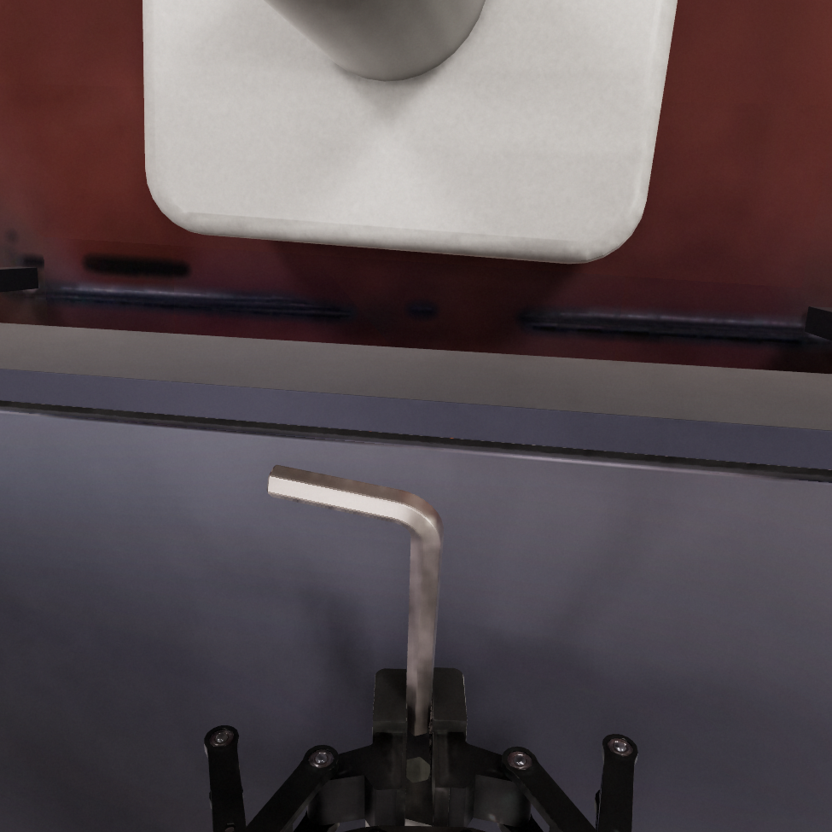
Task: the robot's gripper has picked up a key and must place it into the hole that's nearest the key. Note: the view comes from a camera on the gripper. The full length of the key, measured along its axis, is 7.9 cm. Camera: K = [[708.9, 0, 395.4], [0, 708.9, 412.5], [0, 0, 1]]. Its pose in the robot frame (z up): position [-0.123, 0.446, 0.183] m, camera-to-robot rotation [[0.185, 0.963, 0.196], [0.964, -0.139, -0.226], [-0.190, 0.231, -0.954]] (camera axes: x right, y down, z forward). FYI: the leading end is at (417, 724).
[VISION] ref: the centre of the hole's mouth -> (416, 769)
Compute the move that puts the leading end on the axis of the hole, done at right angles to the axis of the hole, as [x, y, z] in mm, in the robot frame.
[1.3, 0.5, 5.1]
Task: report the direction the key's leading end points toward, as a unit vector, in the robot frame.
[0.86, -0.26, -0.43]
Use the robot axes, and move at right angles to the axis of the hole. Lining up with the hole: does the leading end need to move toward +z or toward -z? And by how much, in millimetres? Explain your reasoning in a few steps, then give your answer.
Move to the right ≈ 0.1 mm, along [0.20, 0.97, -0.14]
Move further from the camera ≈ -5.3 mm, along [-0.24, -0.09, -0.97]
z: 0.1 × -0.14 + -5.3 × -0.97 = 5.1 mm
Answer: 5.1 mm +z
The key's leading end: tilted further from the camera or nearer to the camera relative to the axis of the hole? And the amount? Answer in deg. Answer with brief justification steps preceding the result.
Leading end at (417, 724)
50 mm back along its center line: (423, 602)
If it were straight, that would be at (422, 559)
The difference has a component of 37.6 px nearer to the camera
At about 3.18 px/mm, that's 37.6 / 3.18 = 11.8 mm
Its rear end leans asin(11.8 / 50) = 14° that way, so its leading end points further from the camera
Answer: 14 degrees further
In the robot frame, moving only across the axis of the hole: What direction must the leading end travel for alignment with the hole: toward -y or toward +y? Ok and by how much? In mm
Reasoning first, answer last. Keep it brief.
Move to the right ≈ 0.1 mm, along [0.20, 0.97, -0.14]
Move further from the camera ≈ -5.3 mm, along [-0.24, -0.09, -0.97]
y: 0.1 × 0.97 + -5.3 × -0.09 = 0.6 mm
Answer: 0.6 mm +y
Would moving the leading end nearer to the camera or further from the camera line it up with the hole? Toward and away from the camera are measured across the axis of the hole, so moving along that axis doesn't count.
Nearer
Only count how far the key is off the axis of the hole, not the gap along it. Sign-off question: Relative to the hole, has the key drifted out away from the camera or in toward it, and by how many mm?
Out away from the camera, 5.3 mm
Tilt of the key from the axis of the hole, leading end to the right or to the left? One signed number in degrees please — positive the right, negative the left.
-1
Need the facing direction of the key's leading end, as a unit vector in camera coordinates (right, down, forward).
[-0.01, 0.77, 0.64]
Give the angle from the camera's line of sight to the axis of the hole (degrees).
37
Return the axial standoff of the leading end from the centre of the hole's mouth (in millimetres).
9.2
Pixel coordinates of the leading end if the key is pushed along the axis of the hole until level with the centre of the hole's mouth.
(416, 750)
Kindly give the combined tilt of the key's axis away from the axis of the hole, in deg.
14
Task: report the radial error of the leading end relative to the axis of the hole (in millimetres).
5.3
